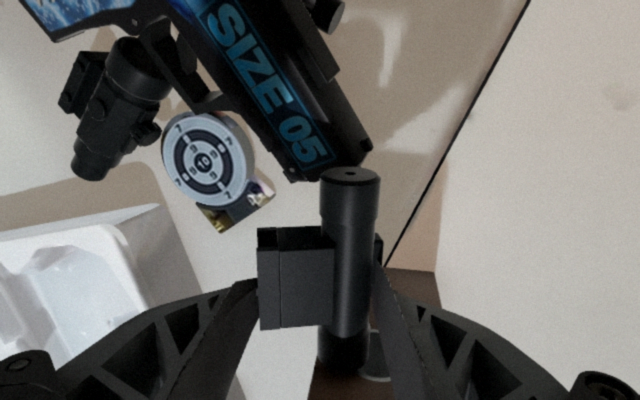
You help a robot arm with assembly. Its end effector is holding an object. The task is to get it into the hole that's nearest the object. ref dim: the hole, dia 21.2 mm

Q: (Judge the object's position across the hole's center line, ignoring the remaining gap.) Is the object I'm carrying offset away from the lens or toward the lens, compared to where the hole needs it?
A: It's offset toward the lens.
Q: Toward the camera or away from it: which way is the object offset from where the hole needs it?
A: Toward
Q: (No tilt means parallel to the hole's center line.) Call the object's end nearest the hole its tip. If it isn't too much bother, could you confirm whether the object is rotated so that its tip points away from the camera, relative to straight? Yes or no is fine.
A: No
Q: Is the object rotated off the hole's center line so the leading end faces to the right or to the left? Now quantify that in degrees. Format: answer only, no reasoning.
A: 0 degrees
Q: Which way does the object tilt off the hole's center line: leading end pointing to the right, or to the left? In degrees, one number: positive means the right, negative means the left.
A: 0
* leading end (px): (342, 355)
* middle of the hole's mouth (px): (376, 353)
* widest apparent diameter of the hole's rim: 63 px
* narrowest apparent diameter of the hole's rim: 44 px
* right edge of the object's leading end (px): (368, 358)
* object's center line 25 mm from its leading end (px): (345, 291)
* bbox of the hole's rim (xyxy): [346, 332, 408, 377]
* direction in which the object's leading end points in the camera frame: [-0.01, 0.94, 0.34]
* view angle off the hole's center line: 47 degrees
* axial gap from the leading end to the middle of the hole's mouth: 1 mm
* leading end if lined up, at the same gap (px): (377, 350)
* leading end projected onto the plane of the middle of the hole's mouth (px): (342, 358)
